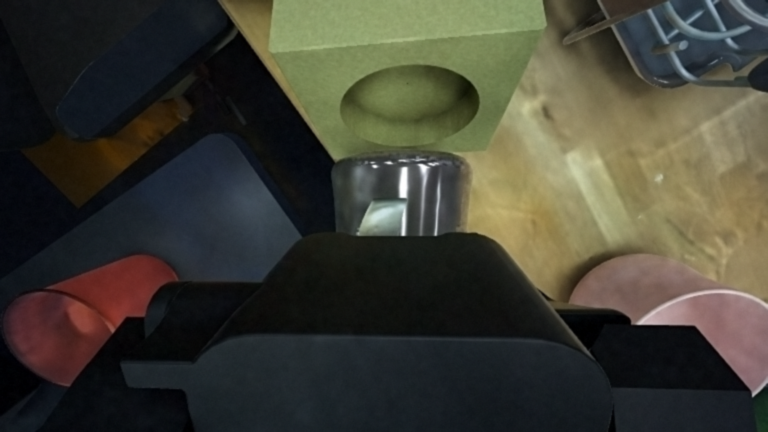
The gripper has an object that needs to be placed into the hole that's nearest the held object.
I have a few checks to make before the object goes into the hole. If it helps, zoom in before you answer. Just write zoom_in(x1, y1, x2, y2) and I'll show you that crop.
zoom_in(300, 0, 570, 270)
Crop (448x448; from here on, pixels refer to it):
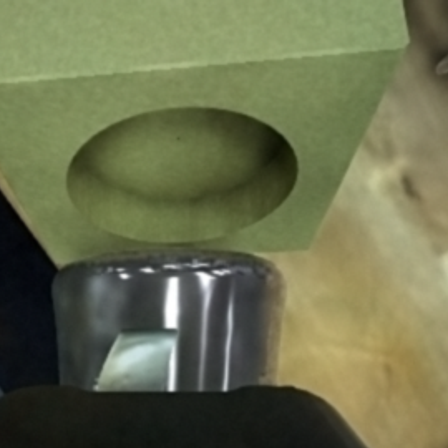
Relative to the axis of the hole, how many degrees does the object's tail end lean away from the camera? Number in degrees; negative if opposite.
15
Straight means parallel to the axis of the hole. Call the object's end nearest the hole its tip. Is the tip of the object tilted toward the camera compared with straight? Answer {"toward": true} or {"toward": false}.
{"toward": true}
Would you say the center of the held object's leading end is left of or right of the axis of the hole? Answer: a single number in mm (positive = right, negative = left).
-5
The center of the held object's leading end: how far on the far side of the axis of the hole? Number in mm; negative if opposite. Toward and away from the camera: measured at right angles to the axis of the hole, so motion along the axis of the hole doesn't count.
-3
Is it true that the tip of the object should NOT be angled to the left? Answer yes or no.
no
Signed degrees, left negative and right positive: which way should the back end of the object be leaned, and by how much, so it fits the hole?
+2°
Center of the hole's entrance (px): (180,189)
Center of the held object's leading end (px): (168,267)
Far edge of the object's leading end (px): (171,282)
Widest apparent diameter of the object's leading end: 212 px
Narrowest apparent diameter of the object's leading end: 39 px
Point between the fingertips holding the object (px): (163,397)
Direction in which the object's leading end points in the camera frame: [0.00, -1.00, 0.00]
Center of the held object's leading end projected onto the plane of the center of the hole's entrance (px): (166,185)
